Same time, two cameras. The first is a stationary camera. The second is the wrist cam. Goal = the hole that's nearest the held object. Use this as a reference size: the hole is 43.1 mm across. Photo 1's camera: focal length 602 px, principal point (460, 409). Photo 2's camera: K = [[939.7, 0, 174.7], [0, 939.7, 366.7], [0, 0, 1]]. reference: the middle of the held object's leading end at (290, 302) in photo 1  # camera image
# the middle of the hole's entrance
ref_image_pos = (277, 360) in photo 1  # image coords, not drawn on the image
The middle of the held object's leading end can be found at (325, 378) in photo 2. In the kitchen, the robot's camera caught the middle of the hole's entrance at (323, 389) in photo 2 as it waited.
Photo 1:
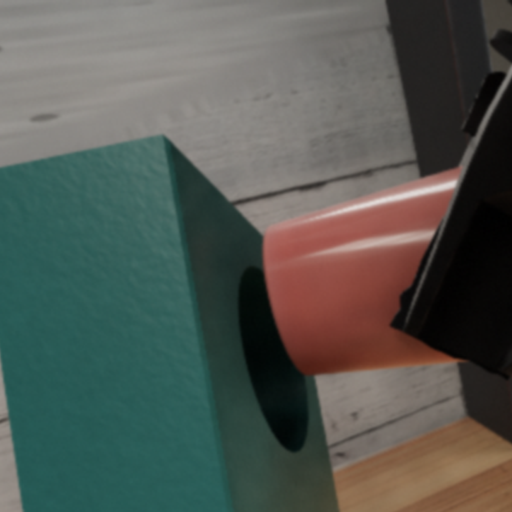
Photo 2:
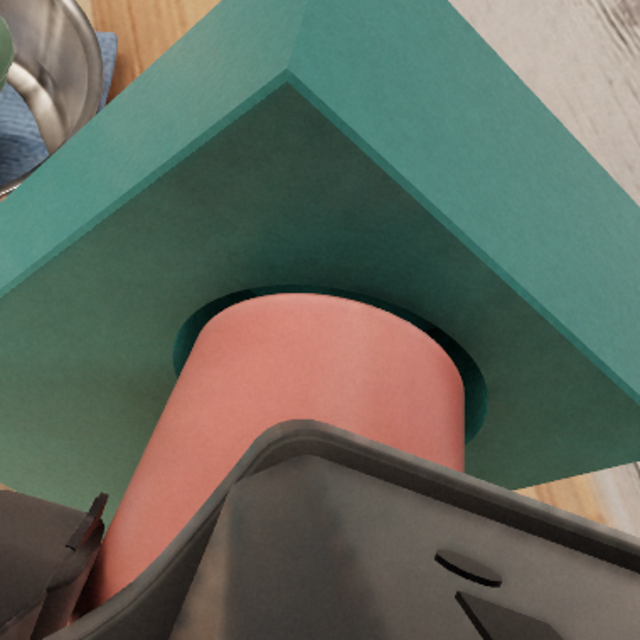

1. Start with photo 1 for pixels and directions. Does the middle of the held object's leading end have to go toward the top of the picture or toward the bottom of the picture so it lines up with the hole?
Down
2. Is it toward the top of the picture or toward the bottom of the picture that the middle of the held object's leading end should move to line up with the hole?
Down
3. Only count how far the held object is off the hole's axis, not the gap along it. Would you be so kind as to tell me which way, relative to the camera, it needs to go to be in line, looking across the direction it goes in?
Away from the camera
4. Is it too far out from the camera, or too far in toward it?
Too far in toward the camera, 6 mm.
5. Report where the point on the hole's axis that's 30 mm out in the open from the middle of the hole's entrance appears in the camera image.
(405, 334)
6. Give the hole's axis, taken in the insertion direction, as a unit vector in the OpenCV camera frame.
[-0.98, 0.20, 0.01]
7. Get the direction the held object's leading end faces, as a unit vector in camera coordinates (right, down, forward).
[-0.98, 0.19, 0.01]
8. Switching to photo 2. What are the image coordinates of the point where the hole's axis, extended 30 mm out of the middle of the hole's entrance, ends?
(279, 591)
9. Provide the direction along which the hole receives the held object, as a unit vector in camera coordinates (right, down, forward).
[0.26, -0.80, 0.54]
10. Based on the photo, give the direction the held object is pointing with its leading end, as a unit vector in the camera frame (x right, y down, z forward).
[0.27, -0.80, 0.54]
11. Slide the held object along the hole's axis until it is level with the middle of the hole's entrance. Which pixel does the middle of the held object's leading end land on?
(335, 331)
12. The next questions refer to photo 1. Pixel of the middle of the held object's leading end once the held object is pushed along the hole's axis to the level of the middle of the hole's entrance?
(256, 309)
